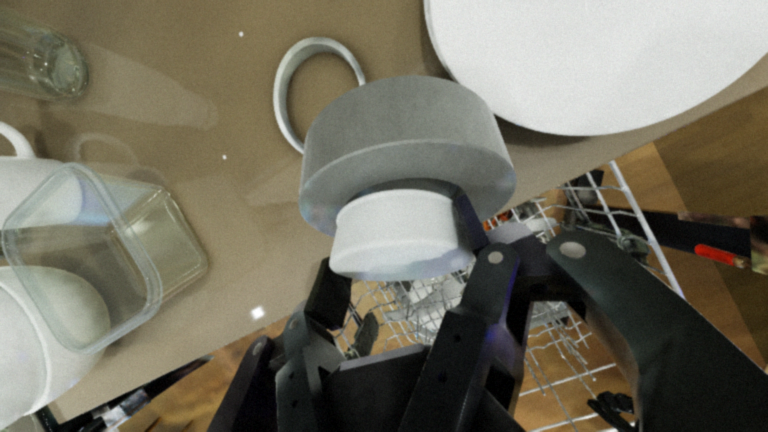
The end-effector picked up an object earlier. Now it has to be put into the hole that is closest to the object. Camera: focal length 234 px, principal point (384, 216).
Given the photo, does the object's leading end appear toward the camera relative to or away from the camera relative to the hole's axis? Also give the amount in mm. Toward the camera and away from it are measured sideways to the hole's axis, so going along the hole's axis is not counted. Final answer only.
Toward, 4.0 mm
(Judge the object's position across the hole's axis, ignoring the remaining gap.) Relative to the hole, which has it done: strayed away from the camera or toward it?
toward
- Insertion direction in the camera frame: [-0.06, -0.90, 0.43]
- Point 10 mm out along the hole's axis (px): (406, 228)
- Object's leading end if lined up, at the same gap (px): (406, 220)
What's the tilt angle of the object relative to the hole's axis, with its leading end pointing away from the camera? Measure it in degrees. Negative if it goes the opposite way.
1
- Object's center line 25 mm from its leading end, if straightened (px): (401, 261)
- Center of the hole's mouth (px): (405, 213)
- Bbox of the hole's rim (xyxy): [342, 177, 468, 235]
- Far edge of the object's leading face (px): (400, 239)
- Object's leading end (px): (397, 218)
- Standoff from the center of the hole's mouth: 5.0 mm
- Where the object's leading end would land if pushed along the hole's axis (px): (396, 211)
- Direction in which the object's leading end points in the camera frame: [-0.04, -0.89, 0.45]
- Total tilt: 2°
